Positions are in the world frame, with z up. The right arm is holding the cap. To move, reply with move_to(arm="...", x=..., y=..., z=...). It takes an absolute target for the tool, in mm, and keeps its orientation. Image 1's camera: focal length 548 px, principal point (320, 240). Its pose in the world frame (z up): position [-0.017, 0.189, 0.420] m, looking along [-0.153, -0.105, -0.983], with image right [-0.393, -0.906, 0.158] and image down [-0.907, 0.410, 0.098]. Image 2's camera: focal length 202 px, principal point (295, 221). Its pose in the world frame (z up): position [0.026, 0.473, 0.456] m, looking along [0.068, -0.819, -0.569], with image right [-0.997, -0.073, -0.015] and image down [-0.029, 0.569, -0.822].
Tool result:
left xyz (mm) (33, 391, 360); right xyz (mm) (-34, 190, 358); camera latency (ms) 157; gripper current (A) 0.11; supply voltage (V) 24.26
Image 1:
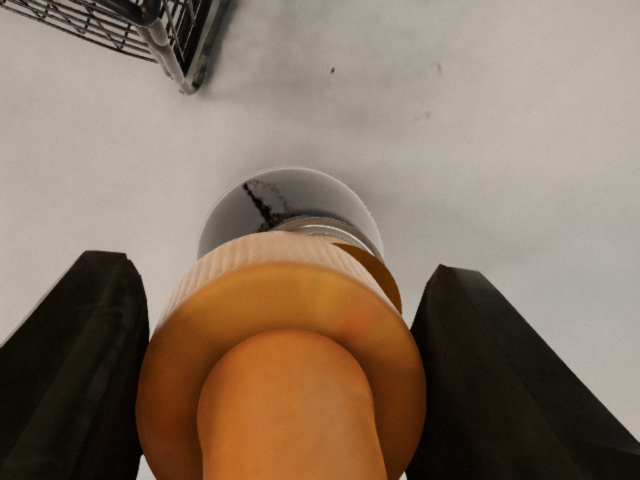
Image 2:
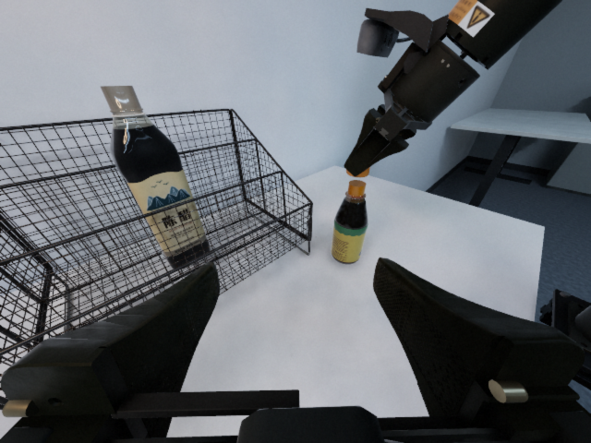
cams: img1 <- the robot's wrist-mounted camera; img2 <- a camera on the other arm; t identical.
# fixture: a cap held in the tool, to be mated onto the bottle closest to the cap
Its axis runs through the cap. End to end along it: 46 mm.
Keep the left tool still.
move_to(arm="left", x=33, y=391, z=360)
